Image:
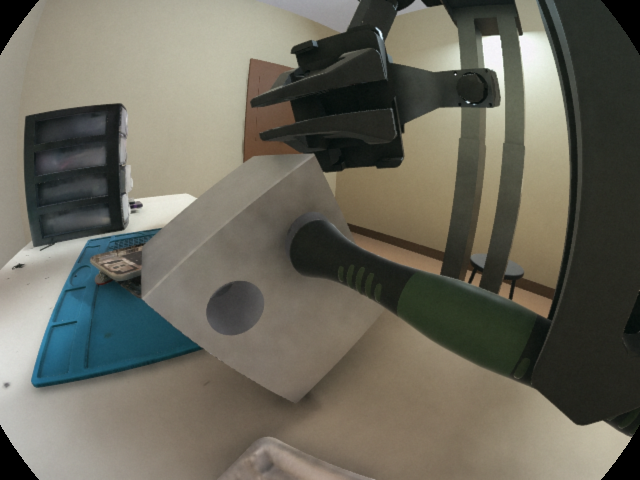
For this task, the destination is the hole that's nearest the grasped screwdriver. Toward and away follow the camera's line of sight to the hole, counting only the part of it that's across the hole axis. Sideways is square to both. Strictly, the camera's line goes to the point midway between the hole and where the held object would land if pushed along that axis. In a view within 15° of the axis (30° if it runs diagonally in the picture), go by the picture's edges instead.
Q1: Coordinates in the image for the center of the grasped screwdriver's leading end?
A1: (310, 246)

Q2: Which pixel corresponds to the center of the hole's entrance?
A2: (310, 240)

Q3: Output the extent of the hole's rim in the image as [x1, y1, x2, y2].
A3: [284, 211, 332, 268]

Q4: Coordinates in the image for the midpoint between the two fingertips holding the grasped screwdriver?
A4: (560, 377)

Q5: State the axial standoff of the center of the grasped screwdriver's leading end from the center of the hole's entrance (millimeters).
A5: 4.4 mm

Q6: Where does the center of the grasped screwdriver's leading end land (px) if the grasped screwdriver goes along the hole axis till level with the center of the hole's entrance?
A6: (302, 242)

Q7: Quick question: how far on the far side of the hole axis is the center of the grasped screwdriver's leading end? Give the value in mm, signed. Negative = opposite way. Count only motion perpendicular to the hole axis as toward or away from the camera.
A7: -2.5

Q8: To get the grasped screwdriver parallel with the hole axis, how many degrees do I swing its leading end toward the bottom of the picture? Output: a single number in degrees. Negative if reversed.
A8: 0

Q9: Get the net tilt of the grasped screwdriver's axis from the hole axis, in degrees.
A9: 1°
